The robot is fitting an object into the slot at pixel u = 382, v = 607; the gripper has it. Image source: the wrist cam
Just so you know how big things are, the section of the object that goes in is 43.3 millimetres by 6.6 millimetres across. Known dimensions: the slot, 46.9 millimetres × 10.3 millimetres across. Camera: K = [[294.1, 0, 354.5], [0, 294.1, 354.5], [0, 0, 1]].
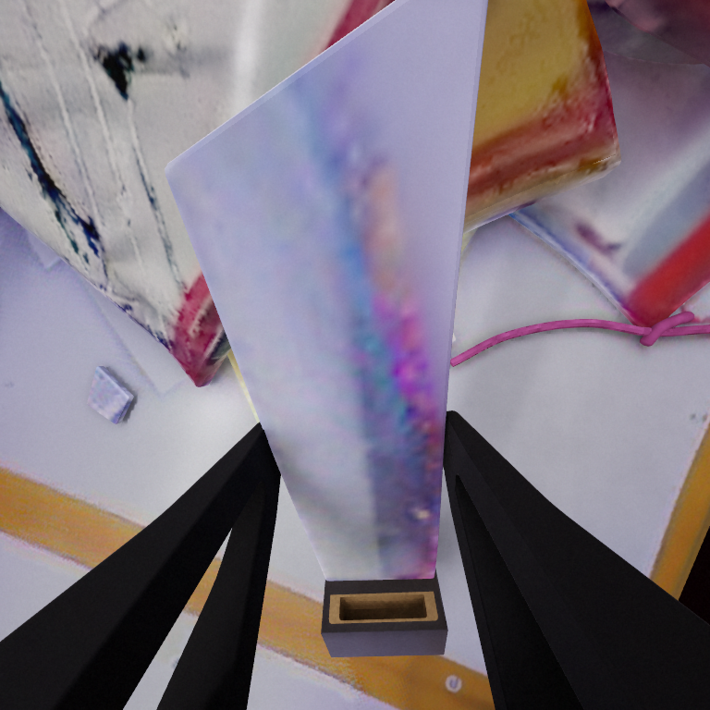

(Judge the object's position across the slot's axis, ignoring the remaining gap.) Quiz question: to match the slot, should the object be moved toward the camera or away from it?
Away from it

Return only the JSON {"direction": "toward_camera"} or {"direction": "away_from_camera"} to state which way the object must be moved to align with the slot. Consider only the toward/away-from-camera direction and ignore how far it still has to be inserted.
{"direction": "away_from_camera"}

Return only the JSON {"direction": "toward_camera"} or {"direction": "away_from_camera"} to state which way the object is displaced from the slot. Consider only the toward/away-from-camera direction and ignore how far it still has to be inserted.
{"direction": "toward_camera"}
